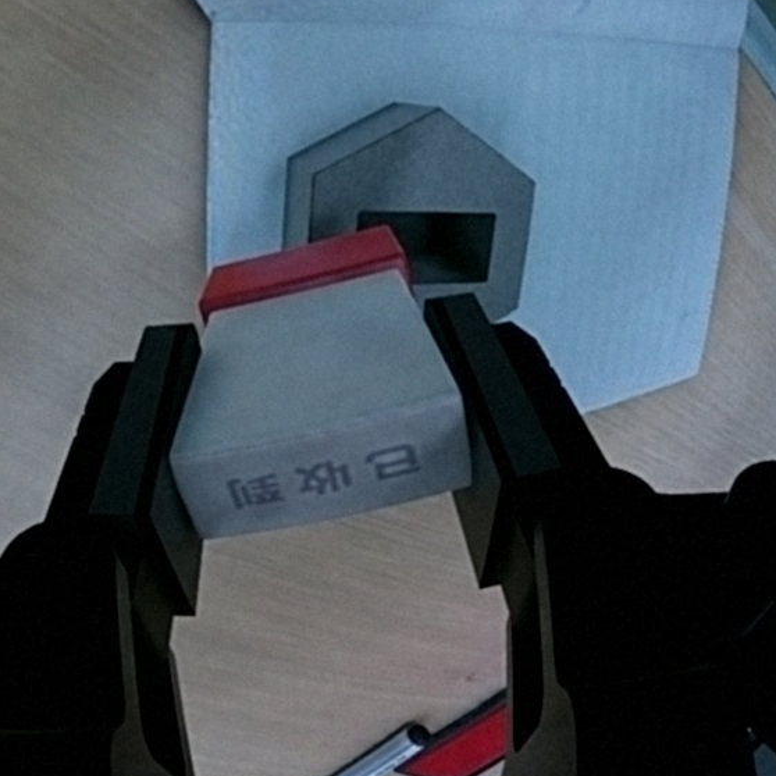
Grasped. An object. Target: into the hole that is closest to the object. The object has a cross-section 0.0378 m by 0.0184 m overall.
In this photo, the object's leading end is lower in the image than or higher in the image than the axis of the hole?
lower
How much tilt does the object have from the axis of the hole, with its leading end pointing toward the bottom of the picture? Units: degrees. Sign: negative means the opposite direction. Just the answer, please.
-1
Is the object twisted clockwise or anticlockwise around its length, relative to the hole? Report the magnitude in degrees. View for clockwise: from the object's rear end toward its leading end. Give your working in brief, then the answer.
Across its leading end, its midline runs from [222, 305] to [396, 264]
Matched to the hole, that would run from [219, 279] to [397, 290]
So it's rolled about 18° anticlockwise
Final answer: 18° anticlockwise
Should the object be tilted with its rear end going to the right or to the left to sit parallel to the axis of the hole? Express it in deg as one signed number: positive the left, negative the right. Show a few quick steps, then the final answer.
Leading end at [309, 285]
50 mm back along its center line: [318, 412]
If it were straight, that would be at [388, 400]
The difference has a component of 67.9 px to the left
At about 7.14 px/mm, that's 67.9 / 7.14 = 9.5 mm
Its rear end leans asin(9.5 / 50) = 11° that way, so its leading end points to the right
Final answer: -11
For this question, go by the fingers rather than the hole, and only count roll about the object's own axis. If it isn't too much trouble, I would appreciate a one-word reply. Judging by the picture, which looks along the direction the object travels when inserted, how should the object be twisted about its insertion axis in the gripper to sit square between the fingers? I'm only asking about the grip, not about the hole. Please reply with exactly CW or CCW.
CW
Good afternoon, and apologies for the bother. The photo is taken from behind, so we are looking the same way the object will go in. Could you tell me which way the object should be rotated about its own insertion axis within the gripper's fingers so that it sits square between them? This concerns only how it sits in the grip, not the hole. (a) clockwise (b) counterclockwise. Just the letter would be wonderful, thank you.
a
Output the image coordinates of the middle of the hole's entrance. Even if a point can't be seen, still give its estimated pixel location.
[426, 248]
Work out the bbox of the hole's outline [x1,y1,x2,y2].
[351, 210, 496, 285]
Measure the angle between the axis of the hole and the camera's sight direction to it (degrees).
28
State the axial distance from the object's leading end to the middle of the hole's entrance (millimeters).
19.7
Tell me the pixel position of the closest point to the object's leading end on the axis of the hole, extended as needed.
[460, 271]
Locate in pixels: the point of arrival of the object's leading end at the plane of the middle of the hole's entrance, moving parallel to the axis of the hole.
[291, 259]
